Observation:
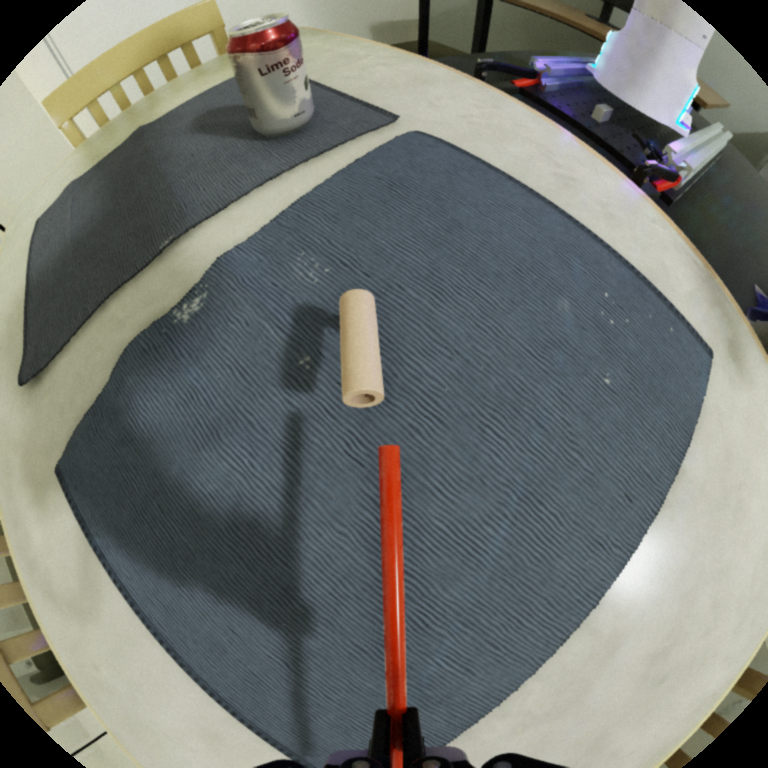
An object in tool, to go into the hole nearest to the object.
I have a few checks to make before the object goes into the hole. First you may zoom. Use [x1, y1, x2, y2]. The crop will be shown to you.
[300, 350, 510, 560]
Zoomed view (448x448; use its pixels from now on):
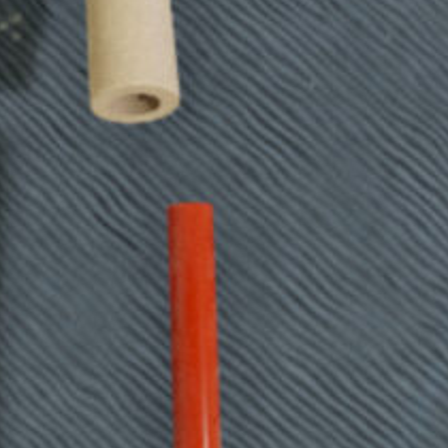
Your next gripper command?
Tilt the object's back end 3.6 degrees to the right and 9.0 degrees toward the viewer, pivoting on its leading end. Shift the object 7.8 mm to the left and 6.7 mm away from the viewer. Then guide it straight in.
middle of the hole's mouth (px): [135, 104]
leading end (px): [189, 205]
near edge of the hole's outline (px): [133, 93]
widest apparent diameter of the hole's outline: 51 px
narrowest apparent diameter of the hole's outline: 22 px
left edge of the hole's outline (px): [109, 107]
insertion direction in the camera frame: [-0.09, -0.89, 0.46]
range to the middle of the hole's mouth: 13.0 cm
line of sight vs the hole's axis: 65.1 degrees
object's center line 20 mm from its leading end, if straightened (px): [202, 327]
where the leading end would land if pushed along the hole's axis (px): [177, 85]
